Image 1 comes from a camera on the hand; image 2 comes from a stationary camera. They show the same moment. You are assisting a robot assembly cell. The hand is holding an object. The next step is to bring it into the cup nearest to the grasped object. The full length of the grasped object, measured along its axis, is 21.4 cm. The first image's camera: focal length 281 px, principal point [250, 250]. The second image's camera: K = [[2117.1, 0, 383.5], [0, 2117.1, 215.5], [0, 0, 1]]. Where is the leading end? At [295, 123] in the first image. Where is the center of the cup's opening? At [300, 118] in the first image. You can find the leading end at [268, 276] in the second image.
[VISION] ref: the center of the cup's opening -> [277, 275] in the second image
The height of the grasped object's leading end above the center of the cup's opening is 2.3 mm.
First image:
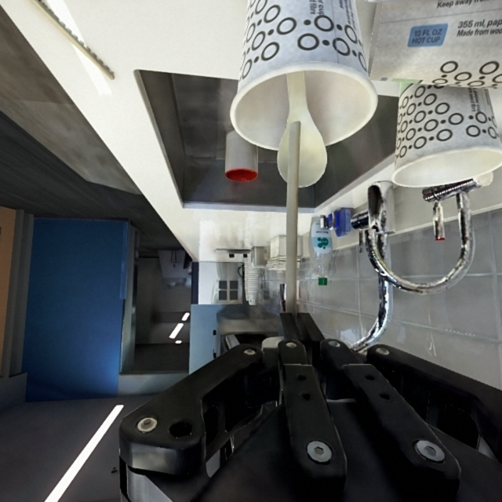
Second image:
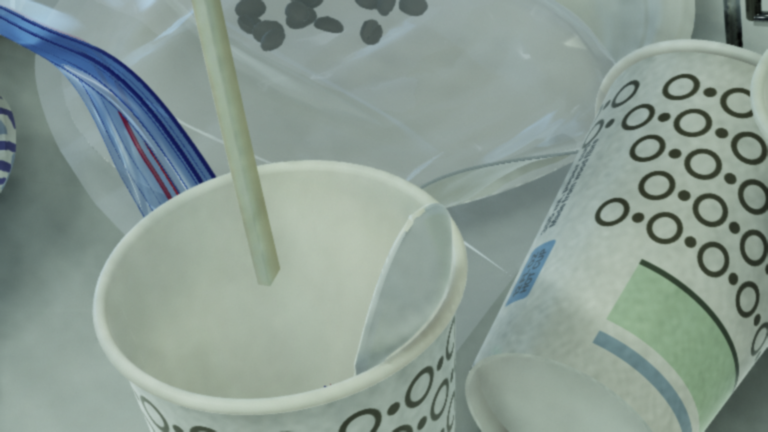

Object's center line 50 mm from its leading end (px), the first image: [294, 199]
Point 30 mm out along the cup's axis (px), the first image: [301, 164]
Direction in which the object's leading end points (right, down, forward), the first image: [0.02, -1.00, 0.10]
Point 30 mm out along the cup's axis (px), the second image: [257, 174]
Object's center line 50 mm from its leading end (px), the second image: [232, 105]
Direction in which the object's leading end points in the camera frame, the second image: [0.12, 0.76, 0.63]
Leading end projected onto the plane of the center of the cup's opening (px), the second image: [270, 283]
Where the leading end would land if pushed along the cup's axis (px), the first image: [295, 119]
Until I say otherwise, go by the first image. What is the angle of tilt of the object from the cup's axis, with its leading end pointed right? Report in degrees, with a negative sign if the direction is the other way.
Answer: 1
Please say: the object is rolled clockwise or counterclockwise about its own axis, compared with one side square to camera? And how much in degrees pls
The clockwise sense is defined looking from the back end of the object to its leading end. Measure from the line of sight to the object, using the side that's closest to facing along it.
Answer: Hard to tell from this view: probably between 15° clockwise and 23° counterclockwise. I'd look again from closer, or from another side.
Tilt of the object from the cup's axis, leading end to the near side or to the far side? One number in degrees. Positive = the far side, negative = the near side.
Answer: -1
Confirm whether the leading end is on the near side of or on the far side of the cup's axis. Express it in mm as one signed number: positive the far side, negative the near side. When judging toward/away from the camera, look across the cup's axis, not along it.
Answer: 0.3
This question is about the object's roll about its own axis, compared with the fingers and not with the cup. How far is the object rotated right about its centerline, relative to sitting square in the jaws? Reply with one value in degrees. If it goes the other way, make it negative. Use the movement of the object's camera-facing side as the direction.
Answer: -26
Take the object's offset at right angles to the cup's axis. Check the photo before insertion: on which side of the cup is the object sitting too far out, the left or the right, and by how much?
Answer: The left, 3.4 mm
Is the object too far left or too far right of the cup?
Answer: left
